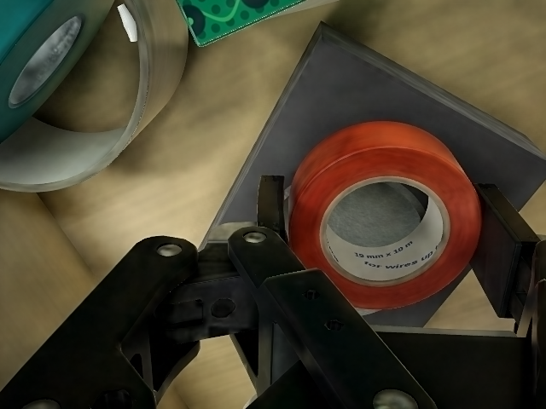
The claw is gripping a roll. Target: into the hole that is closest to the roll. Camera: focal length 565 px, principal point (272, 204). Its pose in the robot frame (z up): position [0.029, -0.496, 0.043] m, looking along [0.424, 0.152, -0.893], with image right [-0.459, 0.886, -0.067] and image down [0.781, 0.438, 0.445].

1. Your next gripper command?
Swing the roll's rear end 2° toward the camera, pivoting on its leading end. Move the roll 11.8 mm left and 20.7 mm away from the camera. Then guide it straight in.

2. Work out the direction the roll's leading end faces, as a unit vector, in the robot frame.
[-0.01, -0.05, -1.00]

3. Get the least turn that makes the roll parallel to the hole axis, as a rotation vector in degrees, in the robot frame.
[3, -1, 0]

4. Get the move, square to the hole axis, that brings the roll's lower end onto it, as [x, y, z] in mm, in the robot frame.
[23.6, 3.5, 0.0]

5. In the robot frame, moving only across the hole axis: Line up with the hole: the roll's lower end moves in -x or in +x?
+x
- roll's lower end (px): (375, 202)
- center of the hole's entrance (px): (344, 247)
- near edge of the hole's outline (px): (332, 175)
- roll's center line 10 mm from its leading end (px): (379, 218)
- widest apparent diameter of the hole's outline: 160 px
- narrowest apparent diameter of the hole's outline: 136 px
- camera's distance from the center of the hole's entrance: 19.5 cm

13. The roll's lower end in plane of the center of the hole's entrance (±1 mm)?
no
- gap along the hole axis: 10.2 mm
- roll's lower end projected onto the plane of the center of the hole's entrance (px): (372, 188)
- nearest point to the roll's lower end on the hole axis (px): (345, 263)
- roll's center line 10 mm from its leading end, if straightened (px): (378, 217)
